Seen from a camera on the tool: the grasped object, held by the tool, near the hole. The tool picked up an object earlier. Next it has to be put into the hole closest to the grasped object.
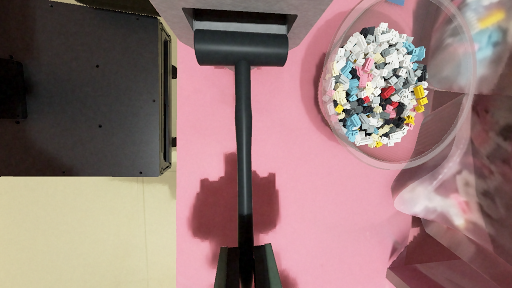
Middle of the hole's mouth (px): [241, 24]
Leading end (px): [241, 32]
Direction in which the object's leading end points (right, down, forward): [-0.01, -0.99, -0.14]
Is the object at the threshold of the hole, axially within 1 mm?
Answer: Yes
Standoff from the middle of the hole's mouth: 0.7 mm
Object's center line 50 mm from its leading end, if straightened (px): [243, 118]
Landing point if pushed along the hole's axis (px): [241, 31]
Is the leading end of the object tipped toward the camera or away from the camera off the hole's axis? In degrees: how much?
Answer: Toward, 1°
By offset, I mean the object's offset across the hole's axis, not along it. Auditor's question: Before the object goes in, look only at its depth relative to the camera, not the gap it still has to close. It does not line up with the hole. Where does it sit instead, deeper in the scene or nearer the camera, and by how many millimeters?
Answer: Deeper in the scene, 7.1 mm
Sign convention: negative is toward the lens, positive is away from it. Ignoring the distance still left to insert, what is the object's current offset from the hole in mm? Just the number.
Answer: 7.1
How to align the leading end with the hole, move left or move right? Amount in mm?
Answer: Left, 0.1 mm
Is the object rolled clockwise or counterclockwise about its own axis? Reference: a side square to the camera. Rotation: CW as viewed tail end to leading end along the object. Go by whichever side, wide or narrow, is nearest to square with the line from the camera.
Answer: Clockwise
